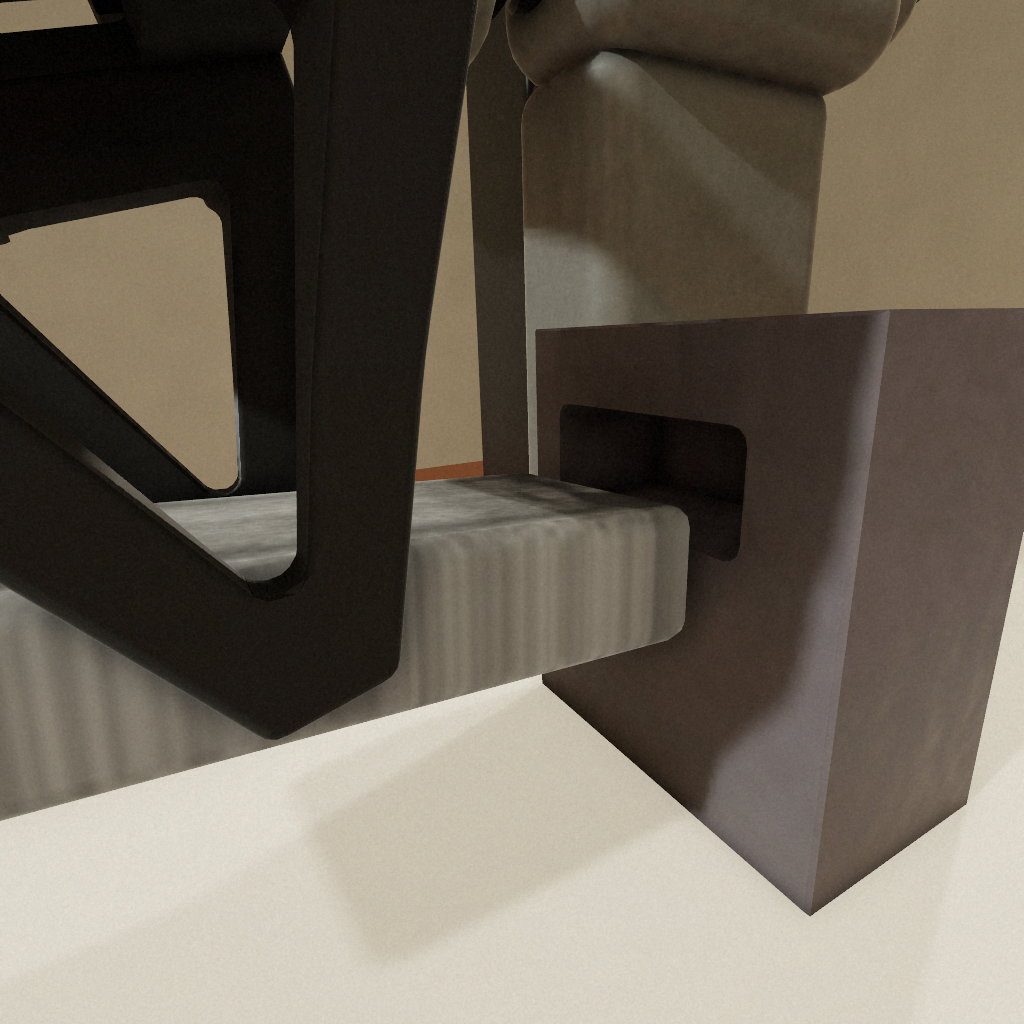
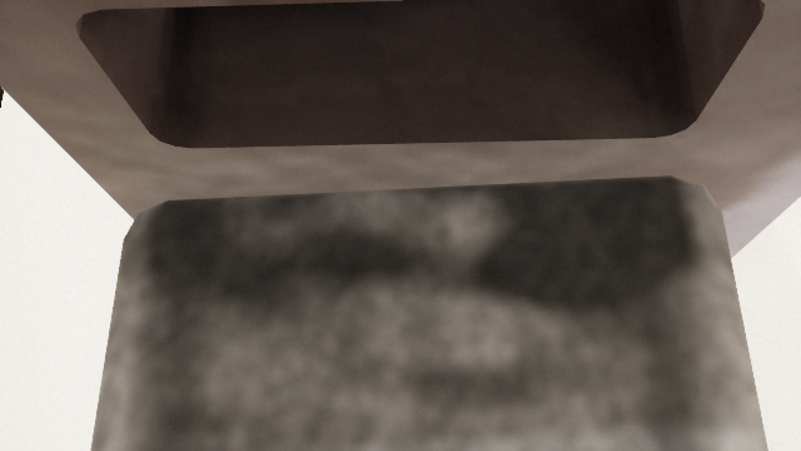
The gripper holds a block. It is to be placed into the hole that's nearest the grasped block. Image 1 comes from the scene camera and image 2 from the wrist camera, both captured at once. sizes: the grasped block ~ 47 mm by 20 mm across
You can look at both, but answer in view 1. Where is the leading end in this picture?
[597, 540]
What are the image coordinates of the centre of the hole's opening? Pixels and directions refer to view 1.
[634, 471]
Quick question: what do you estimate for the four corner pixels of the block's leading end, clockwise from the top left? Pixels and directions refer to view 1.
[531, 472], [697, 508], [690, 636], [531, 562]
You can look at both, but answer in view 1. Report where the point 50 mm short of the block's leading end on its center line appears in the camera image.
[304, 586]
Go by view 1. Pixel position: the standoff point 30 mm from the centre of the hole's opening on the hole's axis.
[482, 496]
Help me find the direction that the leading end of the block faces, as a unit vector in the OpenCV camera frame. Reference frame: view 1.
[0.87, -0.10, 0.48]
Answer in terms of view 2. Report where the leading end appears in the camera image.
[420, 227]
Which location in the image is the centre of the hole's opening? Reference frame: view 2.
[417, 83]
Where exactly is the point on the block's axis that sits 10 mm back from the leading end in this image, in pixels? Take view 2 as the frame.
[421, 337]
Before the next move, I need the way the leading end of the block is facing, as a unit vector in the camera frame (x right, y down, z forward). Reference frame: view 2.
[0.00, -0.91, 0.41]
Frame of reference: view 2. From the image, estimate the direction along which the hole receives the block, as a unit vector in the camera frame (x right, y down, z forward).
[0.00, -0.93, 0.36]
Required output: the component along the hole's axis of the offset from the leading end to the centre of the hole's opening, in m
0.008 m
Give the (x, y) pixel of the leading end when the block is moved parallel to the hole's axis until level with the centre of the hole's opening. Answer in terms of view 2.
[419, 148]
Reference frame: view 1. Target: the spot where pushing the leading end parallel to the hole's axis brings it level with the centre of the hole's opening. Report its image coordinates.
[632, 533]
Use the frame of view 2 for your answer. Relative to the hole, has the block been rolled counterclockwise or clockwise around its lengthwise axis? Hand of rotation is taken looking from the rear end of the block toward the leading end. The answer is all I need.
Counterclockwise
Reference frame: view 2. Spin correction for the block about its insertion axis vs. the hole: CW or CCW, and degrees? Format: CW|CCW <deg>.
CW 3
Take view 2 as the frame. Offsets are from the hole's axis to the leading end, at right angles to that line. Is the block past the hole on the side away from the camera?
Yes
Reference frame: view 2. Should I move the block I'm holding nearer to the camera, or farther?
I should move it nearer.
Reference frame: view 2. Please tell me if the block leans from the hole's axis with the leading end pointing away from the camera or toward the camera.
Away
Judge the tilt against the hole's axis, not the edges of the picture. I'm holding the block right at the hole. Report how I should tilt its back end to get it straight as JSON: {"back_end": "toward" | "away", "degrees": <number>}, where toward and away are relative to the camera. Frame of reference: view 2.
{"back_end": "away", "degrees": 3}
